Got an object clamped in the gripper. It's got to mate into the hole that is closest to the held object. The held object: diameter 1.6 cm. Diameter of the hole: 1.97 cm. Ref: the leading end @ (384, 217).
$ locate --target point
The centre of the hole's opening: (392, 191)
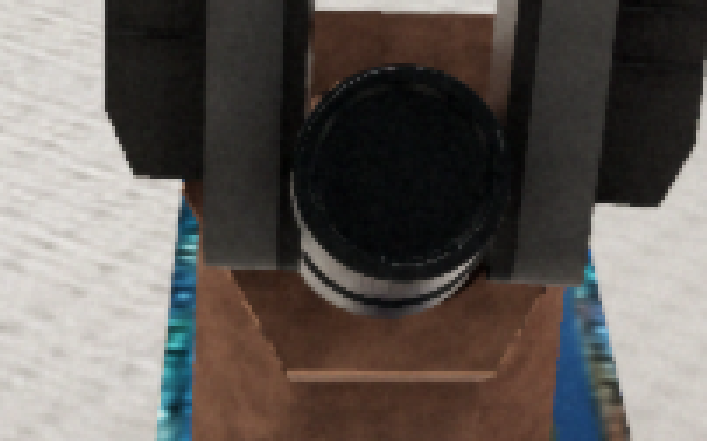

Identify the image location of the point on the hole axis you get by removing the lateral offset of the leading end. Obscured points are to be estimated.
(393, 186)
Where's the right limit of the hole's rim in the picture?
(513, 192)
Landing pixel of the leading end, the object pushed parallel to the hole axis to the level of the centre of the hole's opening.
(384, 222)
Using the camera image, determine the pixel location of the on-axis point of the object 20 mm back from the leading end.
(392, 199)
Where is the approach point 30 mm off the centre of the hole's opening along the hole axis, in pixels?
(400, 155)
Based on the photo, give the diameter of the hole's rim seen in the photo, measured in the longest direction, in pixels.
244 px
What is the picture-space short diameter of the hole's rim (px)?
241 px
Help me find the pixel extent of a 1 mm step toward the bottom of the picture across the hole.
12.3
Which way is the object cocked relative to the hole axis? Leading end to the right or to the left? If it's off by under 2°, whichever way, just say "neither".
neither
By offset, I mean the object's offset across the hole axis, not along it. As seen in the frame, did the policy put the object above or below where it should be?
Below
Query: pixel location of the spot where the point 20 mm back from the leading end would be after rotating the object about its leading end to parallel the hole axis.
(389, 196)
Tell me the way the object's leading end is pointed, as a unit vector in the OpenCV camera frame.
[-0.11, 0.03, 0.99]
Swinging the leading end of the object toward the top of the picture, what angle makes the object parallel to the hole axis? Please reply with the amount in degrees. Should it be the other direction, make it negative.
-1
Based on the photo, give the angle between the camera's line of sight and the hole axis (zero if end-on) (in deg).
5°
